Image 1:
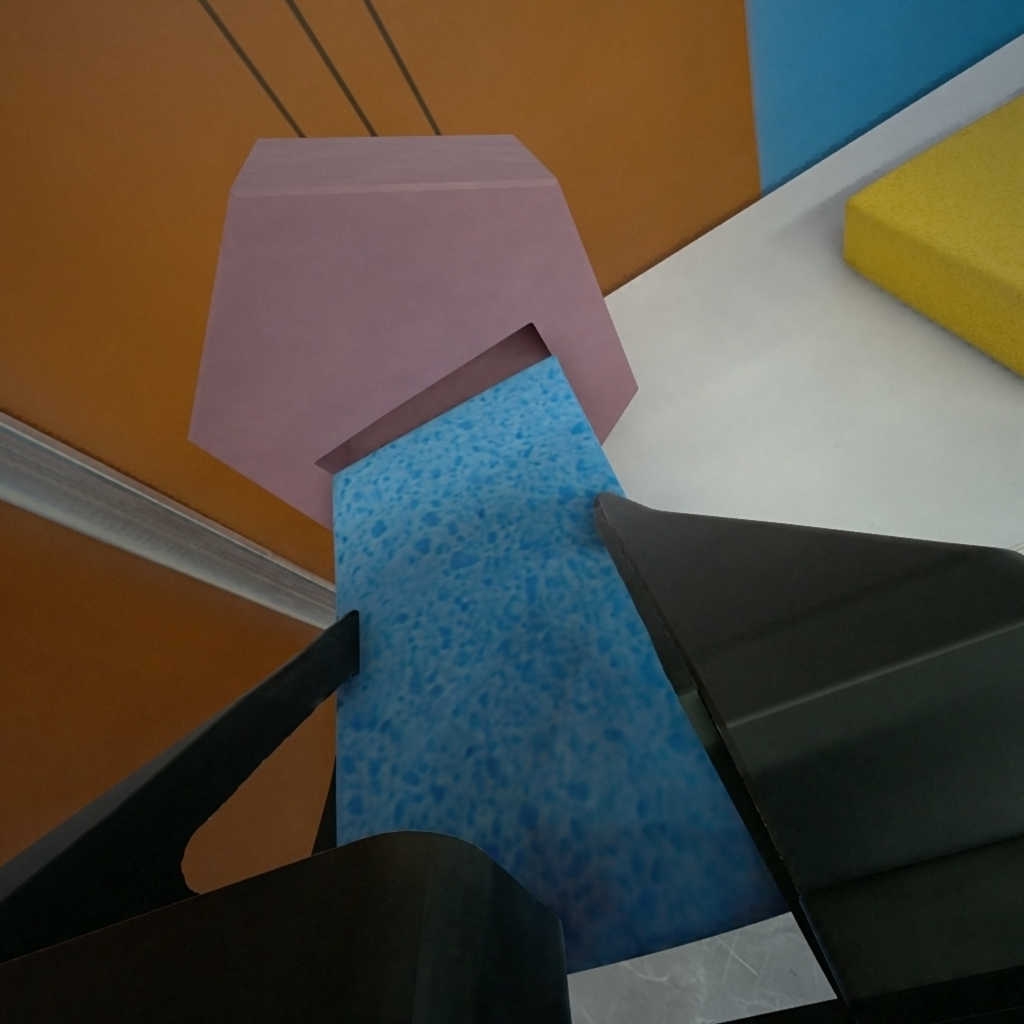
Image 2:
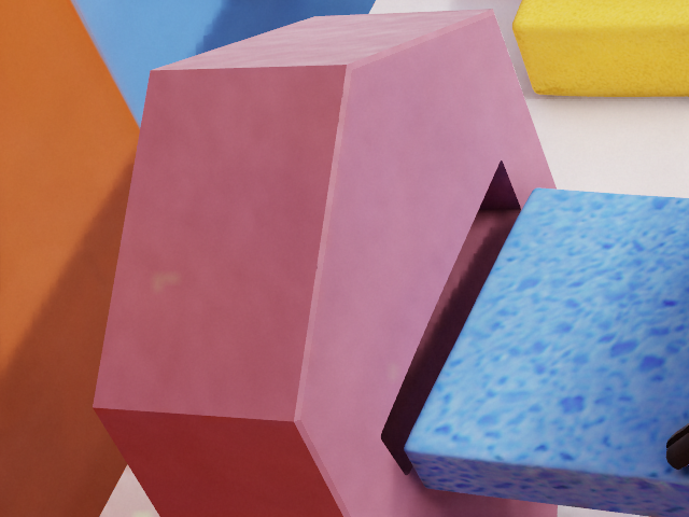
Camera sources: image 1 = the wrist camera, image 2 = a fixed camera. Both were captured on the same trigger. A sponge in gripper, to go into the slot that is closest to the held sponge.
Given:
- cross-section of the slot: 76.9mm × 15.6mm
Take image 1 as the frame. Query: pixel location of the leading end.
(447, 430)
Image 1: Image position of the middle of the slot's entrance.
(431, 413)
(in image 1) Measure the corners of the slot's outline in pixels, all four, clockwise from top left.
(312, 460), (533, 320), (556, 363), (350, 488)
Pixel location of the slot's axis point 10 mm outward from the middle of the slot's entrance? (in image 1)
(435, 434)
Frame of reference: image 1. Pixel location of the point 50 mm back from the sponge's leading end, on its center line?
(478, 570)
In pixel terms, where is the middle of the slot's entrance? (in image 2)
(455, 314)
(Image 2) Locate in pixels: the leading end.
(475, 334)
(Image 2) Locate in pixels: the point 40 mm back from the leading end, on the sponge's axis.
(663, 352)
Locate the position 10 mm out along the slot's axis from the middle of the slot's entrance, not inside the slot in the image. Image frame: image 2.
(500, 315)
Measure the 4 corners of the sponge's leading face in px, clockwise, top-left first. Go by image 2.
(527, 186), (541, 236), (419, 493), (401, 443)
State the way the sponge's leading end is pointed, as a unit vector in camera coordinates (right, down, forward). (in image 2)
[-0.89, -0.07, 0.46]
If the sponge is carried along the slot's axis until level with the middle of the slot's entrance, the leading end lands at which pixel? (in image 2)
(466, 333)
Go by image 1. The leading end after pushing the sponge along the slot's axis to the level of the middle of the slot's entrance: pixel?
(446, 426)
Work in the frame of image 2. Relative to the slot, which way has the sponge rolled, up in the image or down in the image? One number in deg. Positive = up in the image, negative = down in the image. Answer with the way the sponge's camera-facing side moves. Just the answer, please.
2
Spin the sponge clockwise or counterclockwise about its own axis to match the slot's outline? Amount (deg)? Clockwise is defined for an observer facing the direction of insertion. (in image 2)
Counterclockwise, 2 degrees
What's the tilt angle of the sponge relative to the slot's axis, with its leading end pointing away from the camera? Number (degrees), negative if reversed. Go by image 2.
-1
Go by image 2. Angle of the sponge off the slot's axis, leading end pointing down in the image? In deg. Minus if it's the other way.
-3
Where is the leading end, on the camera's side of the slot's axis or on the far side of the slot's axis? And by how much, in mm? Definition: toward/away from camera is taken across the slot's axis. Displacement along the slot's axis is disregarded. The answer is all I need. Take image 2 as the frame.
Far side, 5.6 mm
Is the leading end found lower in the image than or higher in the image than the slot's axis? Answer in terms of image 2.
Lower
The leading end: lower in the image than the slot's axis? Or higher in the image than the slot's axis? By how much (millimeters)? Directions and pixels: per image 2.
Lower, 3.9 mm
